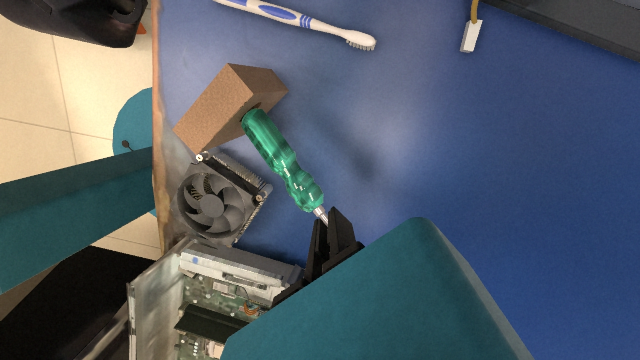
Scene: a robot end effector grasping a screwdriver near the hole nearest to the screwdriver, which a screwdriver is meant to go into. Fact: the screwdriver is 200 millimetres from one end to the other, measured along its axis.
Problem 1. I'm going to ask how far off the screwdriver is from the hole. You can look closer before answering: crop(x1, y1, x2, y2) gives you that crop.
crop(200, 70, 310, 180)
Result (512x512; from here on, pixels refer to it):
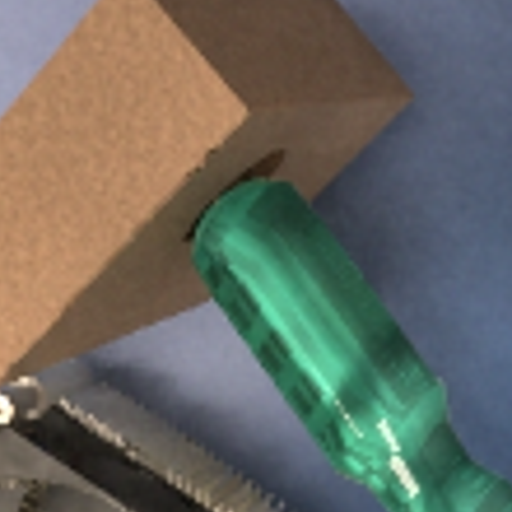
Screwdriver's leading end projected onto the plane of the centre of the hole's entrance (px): (224, 202)
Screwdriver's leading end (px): (231, 210)
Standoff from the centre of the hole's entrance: 1.9 mm
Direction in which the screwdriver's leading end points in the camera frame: [-0.60, -0.79, 0.08]
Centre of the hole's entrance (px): (235, 195)
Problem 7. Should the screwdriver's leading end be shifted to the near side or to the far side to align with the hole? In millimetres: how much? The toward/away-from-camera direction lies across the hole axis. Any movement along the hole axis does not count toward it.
Hard to tell from this view: somewhere between 4.0 mm to the near side and 12.0 mm to the far side. A closer look or another angle would help.
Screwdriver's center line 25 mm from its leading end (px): (310, 316)
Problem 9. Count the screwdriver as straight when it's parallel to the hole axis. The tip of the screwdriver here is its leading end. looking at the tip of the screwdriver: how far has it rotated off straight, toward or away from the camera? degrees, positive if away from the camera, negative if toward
+14°
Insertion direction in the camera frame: [-0.64, -0.75, -0.16]
